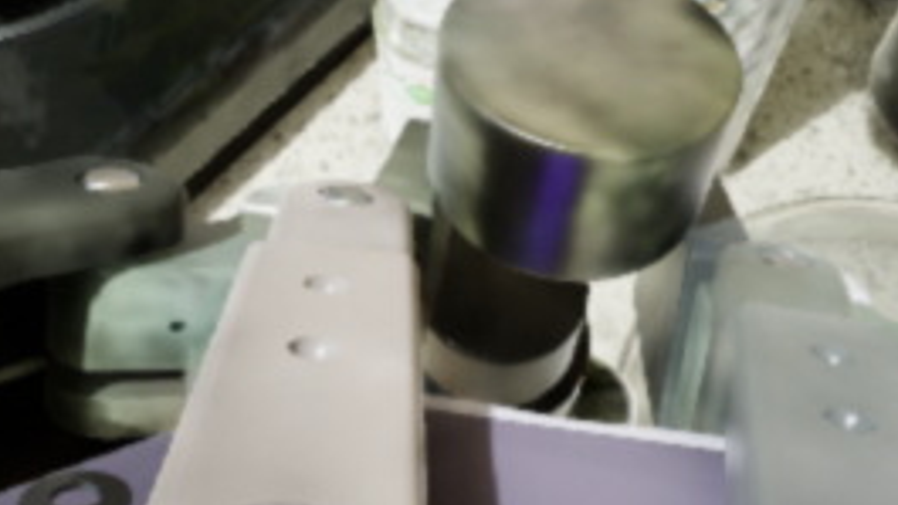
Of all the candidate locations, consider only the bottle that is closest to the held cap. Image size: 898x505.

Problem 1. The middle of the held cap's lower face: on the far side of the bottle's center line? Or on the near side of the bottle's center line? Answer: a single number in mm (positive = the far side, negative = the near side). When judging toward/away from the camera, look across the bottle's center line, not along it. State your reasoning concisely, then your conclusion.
Lower end at [565, 179], bottle at [503, 281]
Gap along the axis ≈ 36.7 mm
Pushed straight on, it lands at [532, 319]
Its miss has a component of 31.8 px to the near side
Scale that way ≈ 6.48 px/mm
Offset = 31.8 / 6.48 = 4.9 mm
=> -4.9

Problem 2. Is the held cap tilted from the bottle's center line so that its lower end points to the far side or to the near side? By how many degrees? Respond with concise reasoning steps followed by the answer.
If it were straight, the held cap would be seen about 33° from end-on
It's seen about 45° from end-on
Its tail end leans 45 - 33 = 12° to the far side, so its lower end points to the near side
=> 12° to the near side

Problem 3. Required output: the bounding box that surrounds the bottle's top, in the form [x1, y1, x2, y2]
[416, 207, 589, 362]

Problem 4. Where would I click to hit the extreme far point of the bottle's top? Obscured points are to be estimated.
[518, 207]

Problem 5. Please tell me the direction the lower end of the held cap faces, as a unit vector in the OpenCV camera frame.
[-0.15, 0.68, 0.72]

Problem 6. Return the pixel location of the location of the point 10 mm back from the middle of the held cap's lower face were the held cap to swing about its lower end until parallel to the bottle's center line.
[577, 127]
